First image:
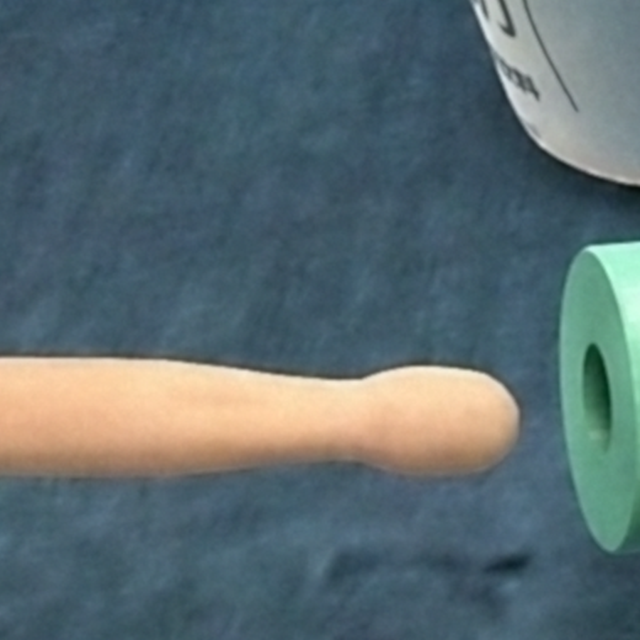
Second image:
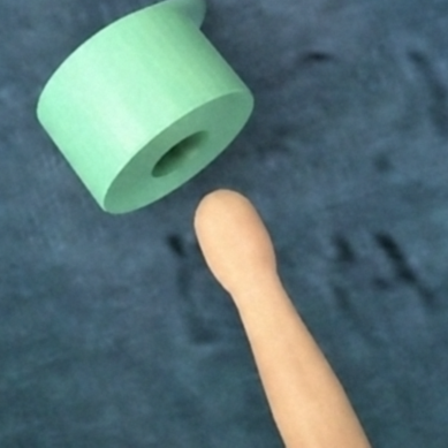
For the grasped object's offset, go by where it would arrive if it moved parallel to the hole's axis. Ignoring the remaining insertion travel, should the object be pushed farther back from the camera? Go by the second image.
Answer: No.
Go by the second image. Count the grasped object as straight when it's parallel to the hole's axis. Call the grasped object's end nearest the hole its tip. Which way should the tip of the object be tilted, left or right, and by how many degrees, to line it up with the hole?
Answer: Left, 13 degrees
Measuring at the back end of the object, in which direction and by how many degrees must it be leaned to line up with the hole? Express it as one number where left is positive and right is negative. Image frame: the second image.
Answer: -13°
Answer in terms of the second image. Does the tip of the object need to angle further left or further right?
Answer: Further left
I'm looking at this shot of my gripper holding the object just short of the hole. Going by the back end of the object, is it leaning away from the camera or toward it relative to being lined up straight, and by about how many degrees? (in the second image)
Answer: Away from the camera, 9°
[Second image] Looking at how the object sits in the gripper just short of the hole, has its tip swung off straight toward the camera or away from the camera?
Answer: Its tip has swung 9° toward the camera.
